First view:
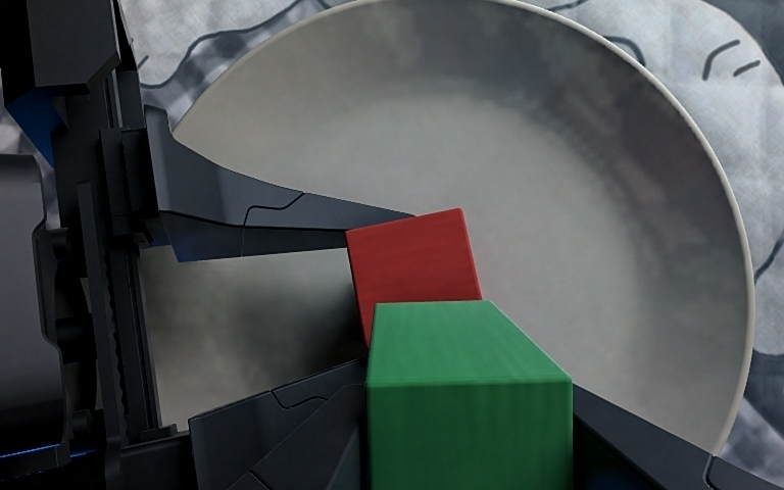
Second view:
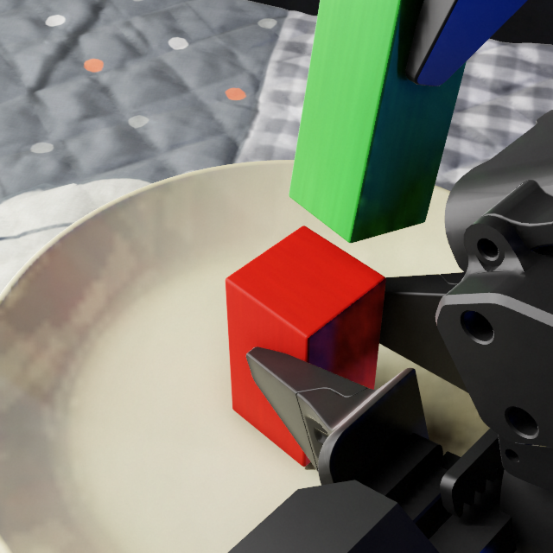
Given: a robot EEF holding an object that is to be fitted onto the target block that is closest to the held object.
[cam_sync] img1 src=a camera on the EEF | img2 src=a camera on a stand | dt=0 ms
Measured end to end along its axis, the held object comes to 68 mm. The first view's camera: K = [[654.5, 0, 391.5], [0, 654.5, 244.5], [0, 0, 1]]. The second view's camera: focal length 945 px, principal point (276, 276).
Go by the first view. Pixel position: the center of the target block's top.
(414, 278)

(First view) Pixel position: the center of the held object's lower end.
(434, 360)

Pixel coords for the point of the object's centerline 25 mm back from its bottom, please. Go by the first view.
(443, 390)

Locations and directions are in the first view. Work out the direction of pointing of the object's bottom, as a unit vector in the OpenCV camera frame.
[-0.01, -0.07, 1.00]

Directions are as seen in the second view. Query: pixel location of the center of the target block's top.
(305, 277)

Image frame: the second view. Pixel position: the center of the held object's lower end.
(356, 210)

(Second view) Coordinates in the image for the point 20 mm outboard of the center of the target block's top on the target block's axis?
(308, 222)

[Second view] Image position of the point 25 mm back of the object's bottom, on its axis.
(373, 128)

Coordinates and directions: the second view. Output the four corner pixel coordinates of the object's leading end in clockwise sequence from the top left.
(286, 196), (362, 179), (426, 223), (349, 245)

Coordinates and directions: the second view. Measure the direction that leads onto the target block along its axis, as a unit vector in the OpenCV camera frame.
[-0.01, 0.71, 0.70]

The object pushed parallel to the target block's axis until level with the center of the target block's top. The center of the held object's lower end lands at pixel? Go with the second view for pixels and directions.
(353, 238)

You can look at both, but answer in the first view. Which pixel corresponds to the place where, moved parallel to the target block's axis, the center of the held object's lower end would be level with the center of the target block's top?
(435, 359)

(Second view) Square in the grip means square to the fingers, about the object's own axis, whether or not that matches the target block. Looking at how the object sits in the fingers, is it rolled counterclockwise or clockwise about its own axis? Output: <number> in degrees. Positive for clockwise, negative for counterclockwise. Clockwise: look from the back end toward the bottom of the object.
1

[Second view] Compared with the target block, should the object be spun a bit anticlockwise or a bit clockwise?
anticlockwise

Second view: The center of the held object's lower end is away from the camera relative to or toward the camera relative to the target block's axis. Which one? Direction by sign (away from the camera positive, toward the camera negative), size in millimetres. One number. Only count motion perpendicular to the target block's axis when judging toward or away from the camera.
17.1

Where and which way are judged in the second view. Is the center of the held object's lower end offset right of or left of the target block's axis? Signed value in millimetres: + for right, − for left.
12.7

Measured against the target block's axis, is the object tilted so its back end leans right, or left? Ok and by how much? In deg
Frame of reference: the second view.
6 degrees right

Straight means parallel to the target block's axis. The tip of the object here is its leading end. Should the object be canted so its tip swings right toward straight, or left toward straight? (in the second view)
Right

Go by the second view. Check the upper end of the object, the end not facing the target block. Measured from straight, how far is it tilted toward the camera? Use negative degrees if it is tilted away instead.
-12°

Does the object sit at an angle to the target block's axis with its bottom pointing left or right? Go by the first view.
left

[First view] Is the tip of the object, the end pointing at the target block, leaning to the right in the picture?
No
